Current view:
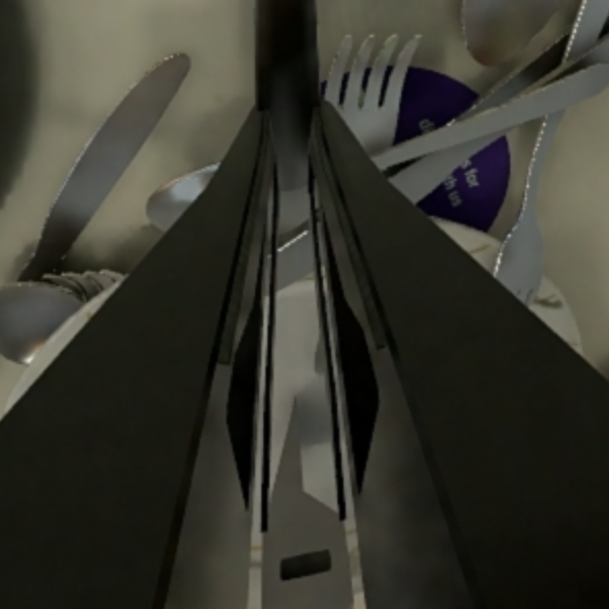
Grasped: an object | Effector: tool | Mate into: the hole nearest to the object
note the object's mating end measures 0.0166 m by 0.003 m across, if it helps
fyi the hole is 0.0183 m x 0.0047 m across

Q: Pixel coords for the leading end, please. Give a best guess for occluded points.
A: (291, 186)
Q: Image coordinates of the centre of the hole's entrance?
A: (305, 564)
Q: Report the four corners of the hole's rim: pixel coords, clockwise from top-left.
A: (279, 559), (330, 548), (332, 570), (279, 582)
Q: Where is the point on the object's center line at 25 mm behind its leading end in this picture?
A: (288, 107)
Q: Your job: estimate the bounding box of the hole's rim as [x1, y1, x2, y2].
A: [279, 548, 332, 582]
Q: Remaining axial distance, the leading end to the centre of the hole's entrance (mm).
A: 156.4 mm
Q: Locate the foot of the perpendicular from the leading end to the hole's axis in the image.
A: (314, 203)
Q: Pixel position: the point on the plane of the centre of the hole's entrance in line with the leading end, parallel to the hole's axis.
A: (289, 539)
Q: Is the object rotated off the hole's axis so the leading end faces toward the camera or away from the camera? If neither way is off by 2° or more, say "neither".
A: Away
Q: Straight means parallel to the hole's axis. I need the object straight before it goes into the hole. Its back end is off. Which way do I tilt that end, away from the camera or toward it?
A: Away from the camera.
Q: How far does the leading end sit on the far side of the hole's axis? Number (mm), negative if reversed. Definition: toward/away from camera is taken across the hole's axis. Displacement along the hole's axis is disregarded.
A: 5.5
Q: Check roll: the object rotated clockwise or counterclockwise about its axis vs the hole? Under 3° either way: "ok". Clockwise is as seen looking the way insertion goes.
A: ok
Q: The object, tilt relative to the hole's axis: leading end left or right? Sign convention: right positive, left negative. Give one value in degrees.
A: 2
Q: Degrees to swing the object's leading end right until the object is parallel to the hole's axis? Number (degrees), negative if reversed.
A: -2
